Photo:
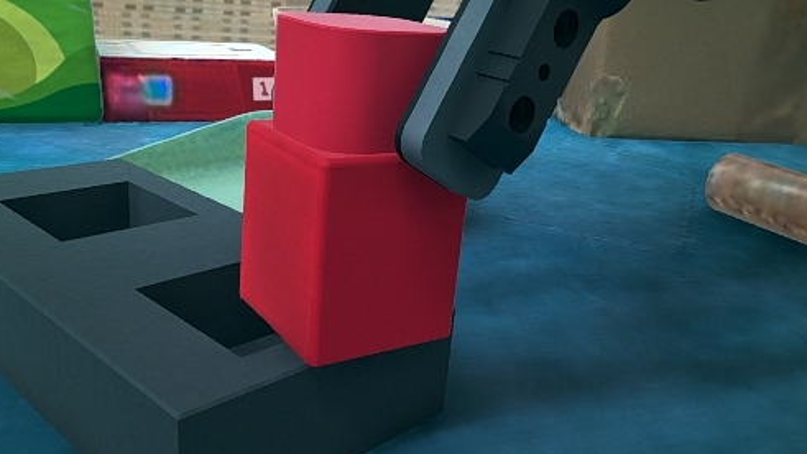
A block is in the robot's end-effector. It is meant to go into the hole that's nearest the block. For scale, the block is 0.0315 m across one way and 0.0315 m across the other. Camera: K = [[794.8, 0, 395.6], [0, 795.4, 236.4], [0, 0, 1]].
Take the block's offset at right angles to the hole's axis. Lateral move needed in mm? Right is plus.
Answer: -16.9 mm

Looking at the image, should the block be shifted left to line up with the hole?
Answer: Yes

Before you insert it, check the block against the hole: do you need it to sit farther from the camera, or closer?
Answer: Farther

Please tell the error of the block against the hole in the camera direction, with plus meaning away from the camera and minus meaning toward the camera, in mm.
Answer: -9.0 mm

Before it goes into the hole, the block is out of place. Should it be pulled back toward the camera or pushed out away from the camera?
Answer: Pushed out

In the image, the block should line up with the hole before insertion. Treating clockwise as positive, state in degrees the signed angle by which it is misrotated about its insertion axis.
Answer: +12.6°

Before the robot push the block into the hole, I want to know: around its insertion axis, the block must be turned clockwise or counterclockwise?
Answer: Counterclockwise

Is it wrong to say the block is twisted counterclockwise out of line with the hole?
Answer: Yes

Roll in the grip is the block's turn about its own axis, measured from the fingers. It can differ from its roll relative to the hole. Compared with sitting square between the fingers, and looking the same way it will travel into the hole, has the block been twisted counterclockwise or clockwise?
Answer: clockwise

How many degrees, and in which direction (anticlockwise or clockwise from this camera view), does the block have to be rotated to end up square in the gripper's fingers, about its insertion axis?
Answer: 7.5°, anticlockwise
